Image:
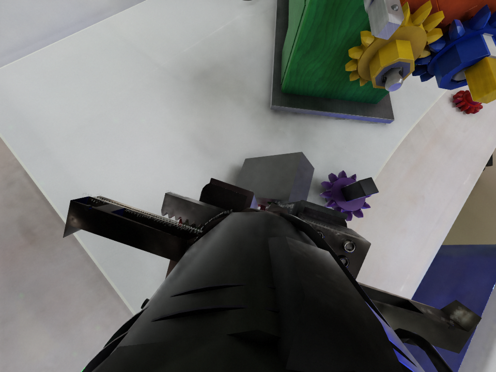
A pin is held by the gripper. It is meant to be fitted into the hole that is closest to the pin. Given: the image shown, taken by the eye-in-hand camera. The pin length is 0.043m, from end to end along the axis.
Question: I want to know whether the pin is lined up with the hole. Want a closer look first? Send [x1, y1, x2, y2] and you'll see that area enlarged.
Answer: [230, 140, 330, 240]
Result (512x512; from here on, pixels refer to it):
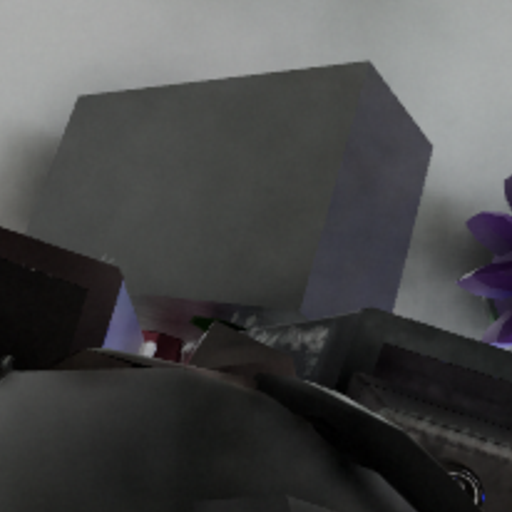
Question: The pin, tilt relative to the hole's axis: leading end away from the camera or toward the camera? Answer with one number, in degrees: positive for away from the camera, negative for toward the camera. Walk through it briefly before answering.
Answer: If it were straight, the pin would be seen about 78° from end-on
It's seen about 81° from end-on
Its rear end leans 81 - 78 = 3° away from the camera, so its leading end points toward the camera
Answer: -3
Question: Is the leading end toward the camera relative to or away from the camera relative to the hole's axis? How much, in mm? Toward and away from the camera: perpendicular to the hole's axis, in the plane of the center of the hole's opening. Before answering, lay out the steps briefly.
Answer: Leading end at (166, 338), hole at (227, 331)
Gap along the axis ≈ 1.7 mm
Pushed straight in, it lands at (169, 330)
Its miss has a component of 16.6 px away from the camera
Scale that way ≈ 1.26 px/mm
Offset = 16.6 / 1.26 = 13.2 mm
Answer: away, 13.2 mm
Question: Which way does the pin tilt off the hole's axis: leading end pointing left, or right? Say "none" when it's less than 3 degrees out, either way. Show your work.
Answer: Leading end at (166, 338)
10 mm back along its center line: (151, 390)
If it were straight, that would be at (150, 390)
The difference has a component of 0.9 px right
At about 5.52 px/mm, that's 0.9 / 5.52 = 0.2 mm
Its rear end leans asin(0.2 / 10) = 1° that way, so its leading end points left
Answer: none
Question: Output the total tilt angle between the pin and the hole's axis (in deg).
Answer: 3 degrees
